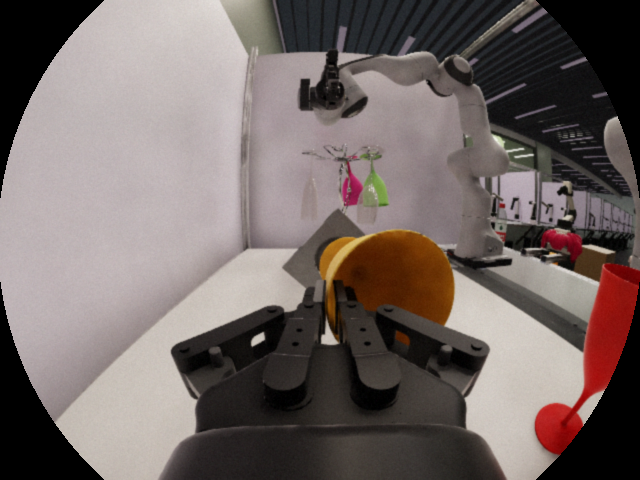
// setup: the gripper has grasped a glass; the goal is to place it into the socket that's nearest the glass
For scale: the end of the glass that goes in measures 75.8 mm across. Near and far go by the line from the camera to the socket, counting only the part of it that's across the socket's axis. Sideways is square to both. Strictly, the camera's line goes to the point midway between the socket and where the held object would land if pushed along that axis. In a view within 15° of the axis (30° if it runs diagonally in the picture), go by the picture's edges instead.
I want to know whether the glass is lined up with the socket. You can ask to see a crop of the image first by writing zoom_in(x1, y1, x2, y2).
zoom_in(250, 160, 490, 400)
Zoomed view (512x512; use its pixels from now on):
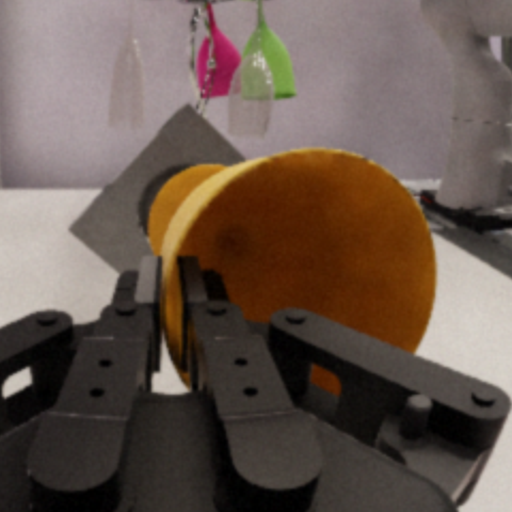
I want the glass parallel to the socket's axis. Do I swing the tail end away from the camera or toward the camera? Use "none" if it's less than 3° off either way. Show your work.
Leading end at [210, 226]
50 mm back along its center line: [227, 238]
If it were straight, that would be at [225, 256]
The difference has a component of 14.2 px toward the camera
At about 1.8 px/mm, that's 14.2 / 1.8 = 7.9 mm
Its tail end leans asin(7.9 / 50) = 9° that way, so its leading end points away from the camera
Answer: away
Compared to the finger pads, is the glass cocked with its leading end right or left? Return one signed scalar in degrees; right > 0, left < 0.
-5
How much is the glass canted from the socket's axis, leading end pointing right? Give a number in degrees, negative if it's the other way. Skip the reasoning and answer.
-5
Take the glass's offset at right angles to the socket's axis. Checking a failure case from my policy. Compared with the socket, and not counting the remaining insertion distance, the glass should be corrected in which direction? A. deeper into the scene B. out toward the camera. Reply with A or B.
A
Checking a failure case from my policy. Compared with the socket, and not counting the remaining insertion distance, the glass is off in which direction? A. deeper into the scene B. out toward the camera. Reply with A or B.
B
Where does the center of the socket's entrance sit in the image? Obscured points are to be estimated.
[186, 212]
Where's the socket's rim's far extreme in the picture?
[205, 253]
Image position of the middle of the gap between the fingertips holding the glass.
[170, 291]
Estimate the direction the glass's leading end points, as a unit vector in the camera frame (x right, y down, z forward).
[-0.05, -0.01, 1.00]
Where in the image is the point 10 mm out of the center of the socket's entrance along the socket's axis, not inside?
[188, 216]
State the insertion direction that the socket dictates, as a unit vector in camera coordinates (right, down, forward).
[-0.04, -0.19, 0.98]
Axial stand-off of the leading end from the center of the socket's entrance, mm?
Hard to tell at this size: probably 49 to 87 mm. A closer look would help.
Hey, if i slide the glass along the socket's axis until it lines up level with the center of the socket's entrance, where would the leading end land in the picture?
[193, 194]
